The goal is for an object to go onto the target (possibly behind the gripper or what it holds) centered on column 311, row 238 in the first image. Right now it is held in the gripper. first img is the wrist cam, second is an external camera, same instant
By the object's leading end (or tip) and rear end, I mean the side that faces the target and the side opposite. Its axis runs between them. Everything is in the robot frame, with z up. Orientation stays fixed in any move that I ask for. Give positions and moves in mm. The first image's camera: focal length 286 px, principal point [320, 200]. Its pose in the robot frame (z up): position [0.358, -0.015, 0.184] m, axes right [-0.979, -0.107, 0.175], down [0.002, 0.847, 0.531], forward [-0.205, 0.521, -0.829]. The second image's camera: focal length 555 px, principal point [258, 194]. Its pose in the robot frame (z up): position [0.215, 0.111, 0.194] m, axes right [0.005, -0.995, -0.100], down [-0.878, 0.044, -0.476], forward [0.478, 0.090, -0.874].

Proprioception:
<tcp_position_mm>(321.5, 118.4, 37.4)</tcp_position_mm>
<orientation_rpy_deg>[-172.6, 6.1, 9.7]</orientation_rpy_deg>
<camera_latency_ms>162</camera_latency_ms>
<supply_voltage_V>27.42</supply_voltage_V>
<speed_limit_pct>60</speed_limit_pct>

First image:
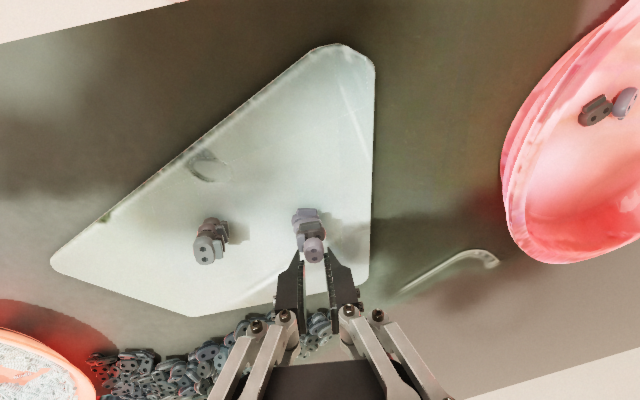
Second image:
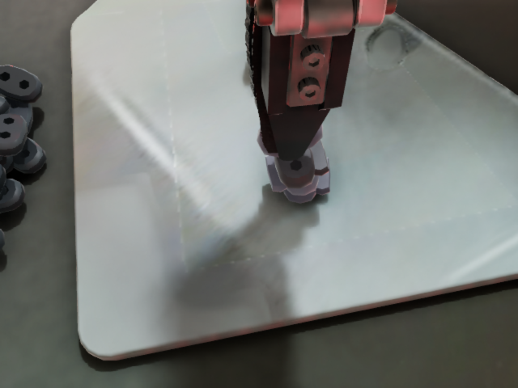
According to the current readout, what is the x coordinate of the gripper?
321.5 mm
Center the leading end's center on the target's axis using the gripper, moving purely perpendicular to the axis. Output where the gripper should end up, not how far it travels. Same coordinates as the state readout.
(321.3, 118.3, 37.4)
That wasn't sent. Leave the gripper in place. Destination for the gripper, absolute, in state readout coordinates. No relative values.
(321.5, 118.4, 37.4)
